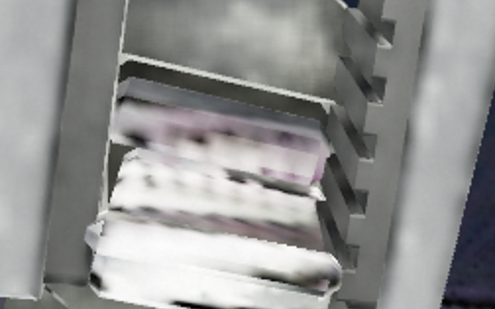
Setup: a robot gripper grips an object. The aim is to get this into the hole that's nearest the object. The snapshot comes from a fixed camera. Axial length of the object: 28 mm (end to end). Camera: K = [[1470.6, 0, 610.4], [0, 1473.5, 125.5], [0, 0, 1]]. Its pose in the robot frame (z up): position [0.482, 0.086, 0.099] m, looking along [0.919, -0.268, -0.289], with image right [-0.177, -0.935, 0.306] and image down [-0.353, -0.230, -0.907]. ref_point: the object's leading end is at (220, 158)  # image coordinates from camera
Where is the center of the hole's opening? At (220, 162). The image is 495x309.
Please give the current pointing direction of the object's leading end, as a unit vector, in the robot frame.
[1.00, 0.01, -0.08]
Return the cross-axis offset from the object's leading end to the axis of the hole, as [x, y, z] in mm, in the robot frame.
[-0.1, -0.2, -0.3]
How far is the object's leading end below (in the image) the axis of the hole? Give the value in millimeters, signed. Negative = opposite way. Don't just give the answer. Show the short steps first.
Leading end at (220, 158), hole at (220, 162)
Gap along the axis ≈ 2.5 mm
Pushed straight in, it lands at (219, 157)
Its miss has a component of 4.2 px toward the top of the picture
Scale that way ≈ 11.16 px/mm
Offset = 4.2 / 11.16 = 0.4 mm
Answer: -0.4
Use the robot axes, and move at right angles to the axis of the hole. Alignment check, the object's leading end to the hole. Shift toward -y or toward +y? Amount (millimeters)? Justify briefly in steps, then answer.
Move to the right ≈ 0.1 mm, along [0.08, -0.97, 0.22]
Move toward the bottom of the picture ≈ 0.4 mm, along [-0.35, -0.23, -0.91]
y: 0.1 × -0.97 + 0.4 × -0.23 = -0.2 mm
Answer: -y, 0.2 mm
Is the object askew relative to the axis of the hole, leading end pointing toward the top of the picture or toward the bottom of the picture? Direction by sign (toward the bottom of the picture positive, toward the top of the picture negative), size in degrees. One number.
-16
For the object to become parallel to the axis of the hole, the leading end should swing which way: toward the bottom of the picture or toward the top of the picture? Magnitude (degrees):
Down, 16°
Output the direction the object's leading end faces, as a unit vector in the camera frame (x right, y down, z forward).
[-0.21, -0.29, 0.93]
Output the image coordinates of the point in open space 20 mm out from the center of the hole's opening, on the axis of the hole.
(225, 170)
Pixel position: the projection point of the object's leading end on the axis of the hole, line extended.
(221, 163)
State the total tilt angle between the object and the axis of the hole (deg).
17°
